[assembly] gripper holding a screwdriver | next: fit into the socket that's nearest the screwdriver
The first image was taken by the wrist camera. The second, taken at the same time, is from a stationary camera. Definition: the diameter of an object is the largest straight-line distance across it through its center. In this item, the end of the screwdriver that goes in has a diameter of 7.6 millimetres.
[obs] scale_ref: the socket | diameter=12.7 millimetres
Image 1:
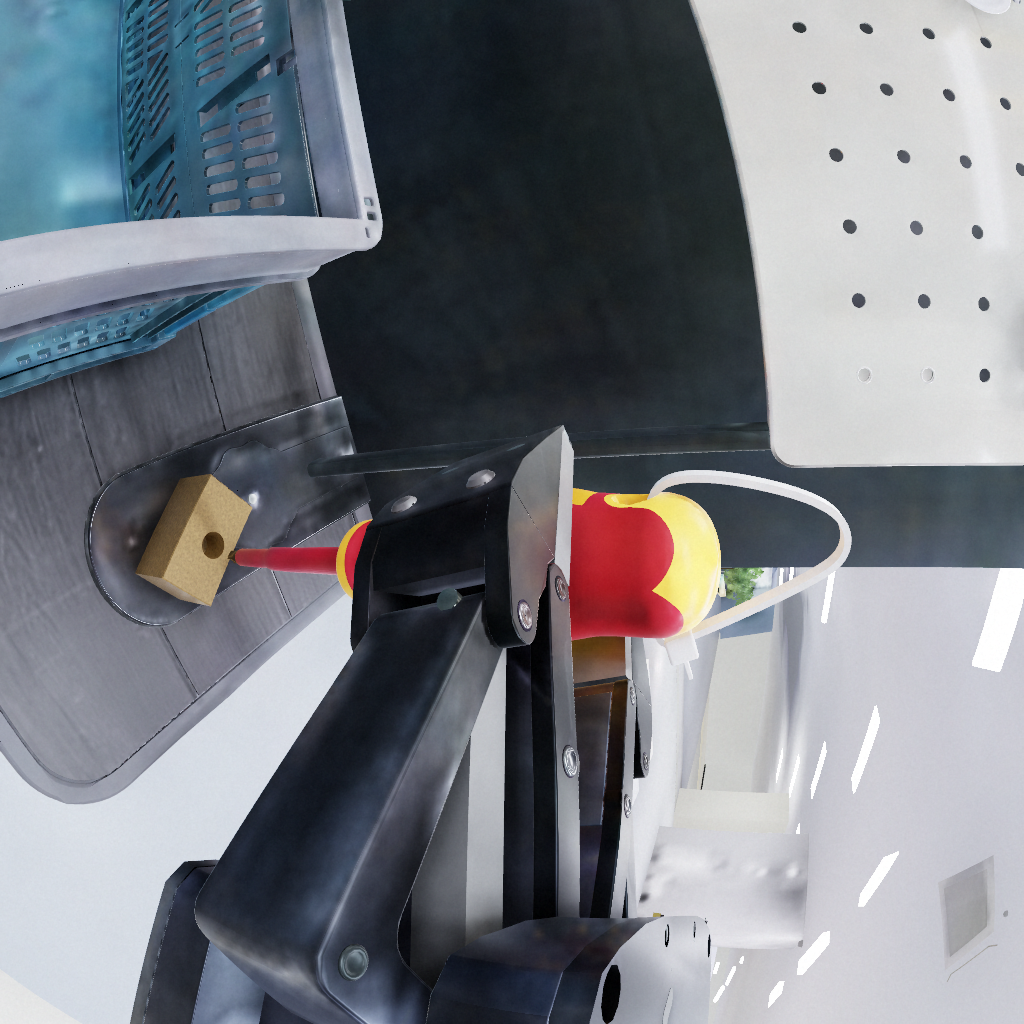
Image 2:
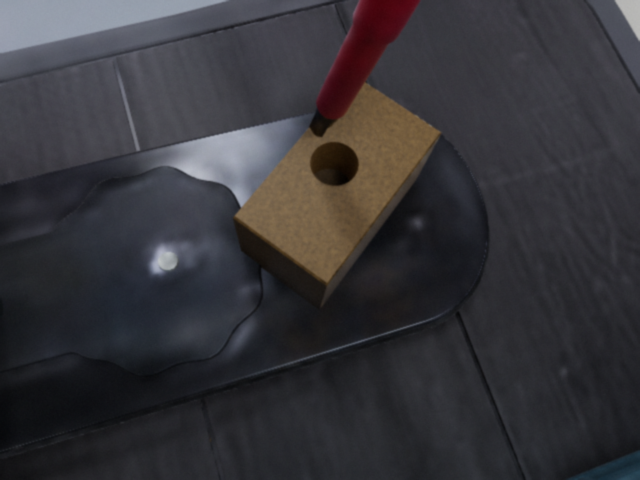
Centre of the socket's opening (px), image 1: (213, 545)
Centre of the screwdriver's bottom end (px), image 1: (228, 556)
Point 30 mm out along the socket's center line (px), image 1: (249, 546)
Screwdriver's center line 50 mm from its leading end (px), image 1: (277, 559)
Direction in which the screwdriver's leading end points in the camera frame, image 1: [-0.81, 0.05, 0.58]
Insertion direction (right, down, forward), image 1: [-0.91, 0.02, 0.42]
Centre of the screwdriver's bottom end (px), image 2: (316, 133)
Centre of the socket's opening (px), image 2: (334, 163)
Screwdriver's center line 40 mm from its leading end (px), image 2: (366, 42)
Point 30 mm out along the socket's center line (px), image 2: (346, 101)
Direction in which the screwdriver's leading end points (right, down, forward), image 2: [-0.24, 0.26, 0.94]
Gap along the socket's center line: 0.0050 m
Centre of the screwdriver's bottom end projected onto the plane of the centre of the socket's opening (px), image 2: (315, 143)
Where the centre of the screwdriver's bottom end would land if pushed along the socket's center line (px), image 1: (223, 556)

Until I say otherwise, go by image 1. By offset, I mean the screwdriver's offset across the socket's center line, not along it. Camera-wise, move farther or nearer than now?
Nearer

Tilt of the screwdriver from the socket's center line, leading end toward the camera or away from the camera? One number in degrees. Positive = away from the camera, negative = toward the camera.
+11

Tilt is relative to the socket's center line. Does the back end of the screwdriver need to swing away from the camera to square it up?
Yes

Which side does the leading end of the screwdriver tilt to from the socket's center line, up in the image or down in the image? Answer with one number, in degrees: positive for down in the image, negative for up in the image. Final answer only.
0

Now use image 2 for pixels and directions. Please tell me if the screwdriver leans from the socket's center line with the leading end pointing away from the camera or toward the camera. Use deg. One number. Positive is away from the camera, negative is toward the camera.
+1
